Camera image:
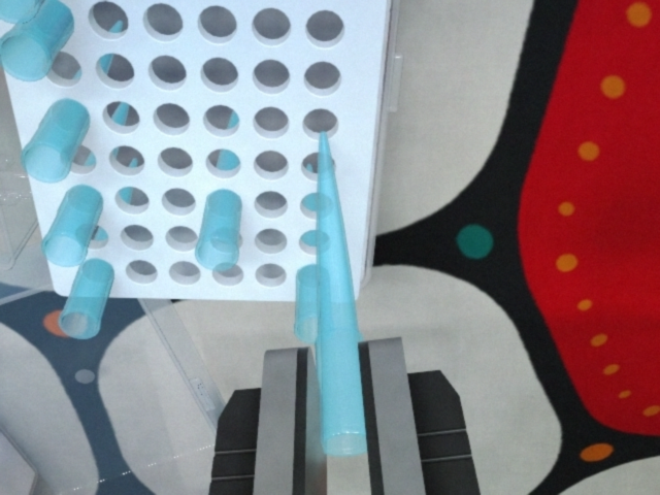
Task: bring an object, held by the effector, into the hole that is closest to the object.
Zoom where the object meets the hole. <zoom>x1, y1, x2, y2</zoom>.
<zoom>260, 80, 410, 230</zoom>
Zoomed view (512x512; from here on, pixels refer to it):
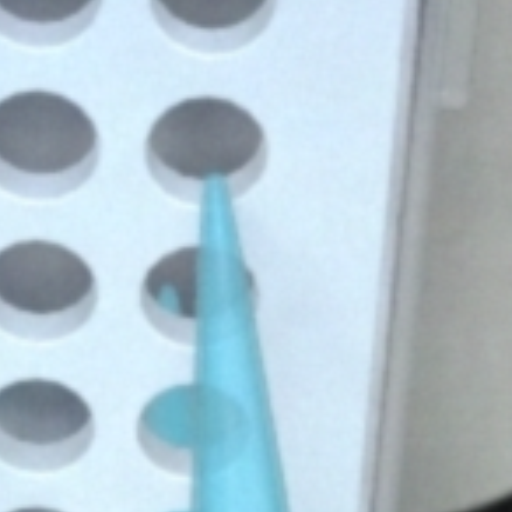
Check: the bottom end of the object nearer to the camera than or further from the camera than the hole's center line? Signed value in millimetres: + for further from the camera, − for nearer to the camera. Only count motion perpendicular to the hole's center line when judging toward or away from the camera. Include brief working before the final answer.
Leading end at (214, 181), hole at (206, 154)
Gap along the axis ≈ 0.3 mm
Pushed straight in, it lands at (214, 178)
Its miss has a component of 24.9 px further from the camera
Scale that way ≈ 14.21 px/mm
Offset = 24.9 / 14.21 = 1.8 mm
=> 1.8
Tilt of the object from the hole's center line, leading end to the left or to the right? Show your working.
Leading end at (214, 181)
20 mm back along its center line: (232, 418)
If it were straight, that would be at (219, 349)
The difference has a component of 12.4 px to the right
At about 17.27 px/mm, that's 12.4 / 17.27 = 0.7 mm
Its rear end leans asin(0.7 / 20) = 2° that way, so its leading end points to the left
=> Left
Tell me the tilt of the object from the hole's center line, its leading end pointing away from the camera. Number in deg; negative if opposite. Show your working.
Leading end at (214, 181)
20 mm back along its center line: (232, 418)
If it were straight, that would be at (219, 349)
The difference has a component of 74.7 px further from the camera
At about 14.66 px/mm, that's 74.7 / 14.66 = 5.1 mm
Its rear end leans asin(5.1 / 20) = 15° that way, so its leading end points nearer to the camera
=> -15
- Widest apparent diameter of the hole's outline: 119 px
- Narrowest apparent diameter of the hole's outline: 108 px
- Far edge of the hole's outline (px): (207, 207)
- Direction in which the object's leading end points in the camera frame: [-0.06, -0.78, 0.62]
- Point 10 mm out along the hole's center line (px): (207, 233)
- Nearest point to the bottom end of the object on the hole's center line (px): (206, 156)
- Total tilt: 15°
